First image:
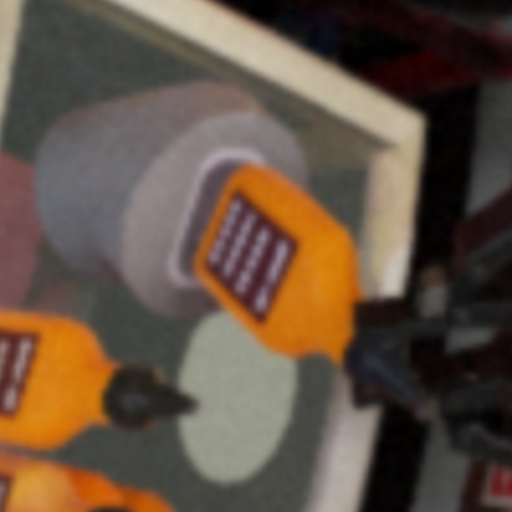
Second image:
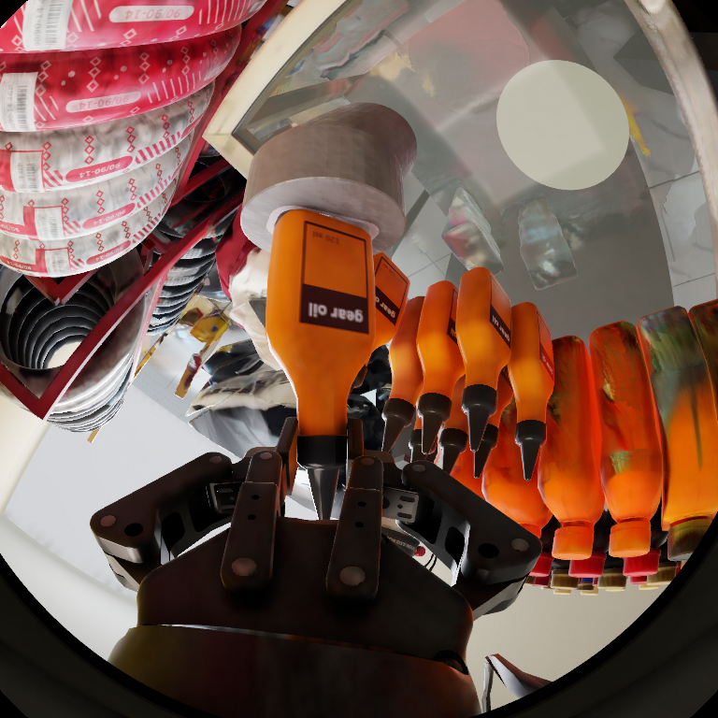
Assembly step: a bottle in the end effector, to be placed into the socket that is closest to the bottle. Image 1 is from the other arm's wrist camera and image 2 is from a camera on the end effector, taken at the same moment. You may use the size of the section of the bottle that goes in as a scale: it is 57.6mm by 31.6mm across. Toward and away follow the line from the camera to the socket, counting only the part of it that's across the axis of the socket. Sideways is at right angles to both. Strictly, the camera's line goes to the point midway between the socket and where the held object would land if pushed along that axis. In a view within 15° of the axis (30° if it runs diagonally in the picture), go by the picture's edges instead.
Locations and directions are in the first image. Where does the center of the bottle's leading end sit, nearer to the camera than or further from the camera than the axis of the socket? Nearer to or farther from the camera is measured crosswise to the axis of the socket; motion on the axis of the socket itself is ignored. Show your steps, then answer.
The first image: leading end at (233, 221), socket at (218, 220)
The second image: leading end at (323, 229), socket at (322, 229)
Let g be the gap along the axis, d the offset away from the first image's camera, and s the offset downward in the first image
s ≈ -4.8 mm
In the first image it looks 5.9 mm out along the axis: 0.63 g + 0.78 d = 5.9
In the second image it looks 0.4 mm out along the axis: 0.86 g - 0.31 d + 0.41 s = 0.4
Solving: g = 4.2 mm, d = 4.1 mm
Answer: further
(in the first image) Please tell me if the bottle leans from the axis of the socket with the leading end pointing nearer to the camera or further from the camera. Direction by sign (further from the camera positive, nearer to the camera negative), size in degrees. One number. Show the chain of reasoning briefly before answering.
If it were straight, the bottle would be seen about 39° from end-on
It's seen about 43° from end-on
Its back end leans 43 - 39 = 4° further from the camera, so its leading end points nearer to the camera
Answer: -4
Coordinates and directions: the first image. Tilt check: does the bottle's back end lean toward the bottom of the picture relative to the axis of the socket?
no
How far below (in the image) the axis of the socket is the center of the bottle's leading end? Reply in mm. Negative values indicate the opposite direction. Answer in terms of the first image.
-4.8
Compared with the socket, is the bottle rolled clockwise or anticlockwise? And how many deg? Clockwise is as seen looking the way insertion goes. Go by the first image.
7 deg clockwise
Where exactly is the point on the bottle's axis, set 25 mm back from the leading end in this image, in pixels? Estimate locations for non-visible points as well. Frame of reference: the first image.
(260, 246)
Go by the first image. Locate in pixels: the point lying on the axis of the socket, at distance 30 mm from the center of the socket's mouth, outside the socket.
(244, 250)
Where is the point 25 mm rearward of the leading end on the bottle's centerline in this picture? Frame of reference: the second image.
(322, 266)
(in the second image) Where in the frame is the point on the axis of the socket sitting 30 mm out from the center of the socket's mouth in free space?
(321, 273)
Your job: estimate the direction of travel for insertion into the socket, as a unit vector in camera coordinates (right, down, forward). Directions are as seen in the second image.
[0.00, -0.99, 0.15]
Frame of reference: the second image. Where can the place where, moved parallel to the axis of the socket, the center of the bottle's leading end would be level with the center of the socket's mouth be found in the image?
(323, 223)
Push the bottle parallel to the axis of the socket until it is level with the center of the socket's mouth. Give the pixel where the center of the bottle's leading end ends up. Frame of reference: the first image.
(229, 217)
